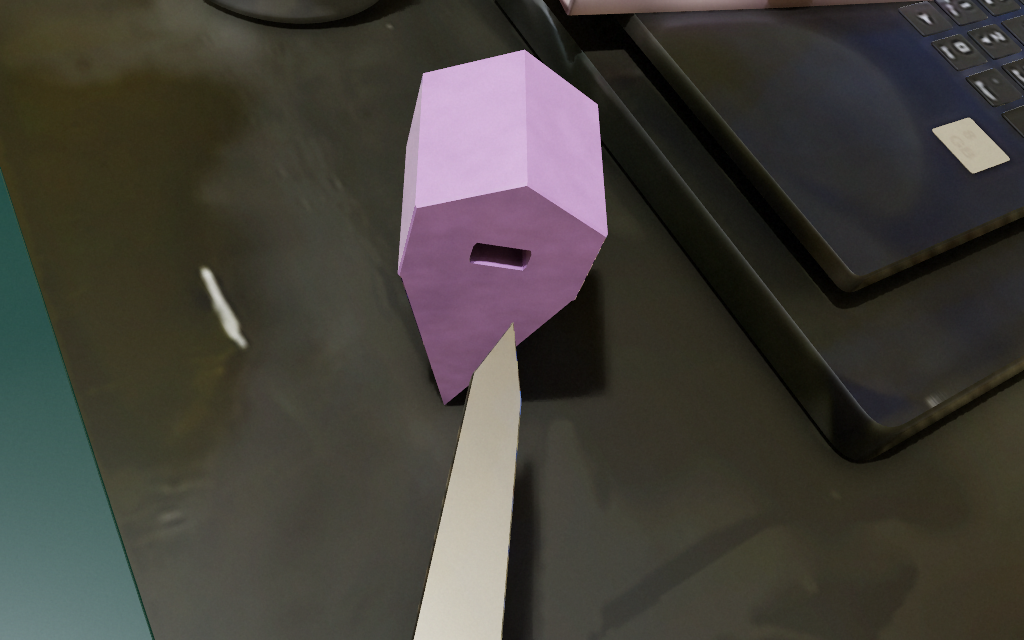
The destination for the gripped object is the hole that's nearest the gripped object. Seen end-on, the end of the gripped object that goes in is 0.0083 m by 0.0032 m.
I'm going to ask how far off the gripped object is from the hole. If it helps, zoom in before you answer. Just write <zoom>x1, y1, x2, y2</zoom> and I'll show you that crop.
<zoom>300, 120, 650, 470</zoom>
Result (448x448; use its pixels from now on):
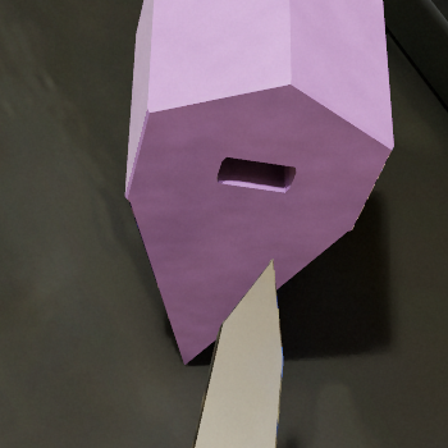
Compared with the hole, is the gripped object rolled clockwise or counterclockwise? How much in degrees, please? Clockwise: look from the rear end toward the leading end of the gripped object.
counterclockwise, 2°
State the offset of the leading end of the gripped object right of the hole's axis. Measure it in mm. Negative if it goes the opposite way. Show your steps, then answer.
Leading end at (270, 262), hole at (256, 175)
Gap along the axis ≈ 18.5 mm
Pushed straight in, it lands at (270, 161)
Its miss has a component of 13.8 px right
Scale that way ≈ 6.56 px/mm
Offset = 13.8 / 6.56 = 2.1 mm
Final answer: 2.1
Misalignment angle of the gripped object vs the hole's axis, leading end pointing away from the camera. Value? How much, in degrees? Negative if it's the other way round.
1
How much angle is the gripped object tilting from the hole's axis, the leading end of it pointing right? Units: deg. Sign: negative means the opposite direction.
12
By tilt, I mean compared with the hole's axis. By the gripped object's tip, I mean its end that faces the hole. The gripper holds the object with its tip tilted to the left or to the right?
The tip is tilted to the right.
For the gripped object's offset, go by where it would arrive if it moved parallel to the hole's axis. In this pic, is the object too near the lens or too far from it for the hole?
Too near
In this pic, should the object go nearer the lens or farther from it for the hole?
Farther
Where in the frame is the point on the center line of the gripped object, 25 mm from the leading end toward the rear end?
(233, 412)
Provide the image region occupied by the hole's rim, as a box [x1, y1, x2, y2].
[214, 156, 298, 193]
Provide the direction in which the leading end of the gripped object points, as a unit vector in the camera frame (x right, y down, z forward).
[0.20, -0.80, 0.57]
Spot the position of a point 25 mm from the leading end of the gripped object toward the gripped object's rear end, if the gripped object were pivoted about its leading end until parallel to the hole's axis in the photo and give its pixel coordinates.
(272, 417)
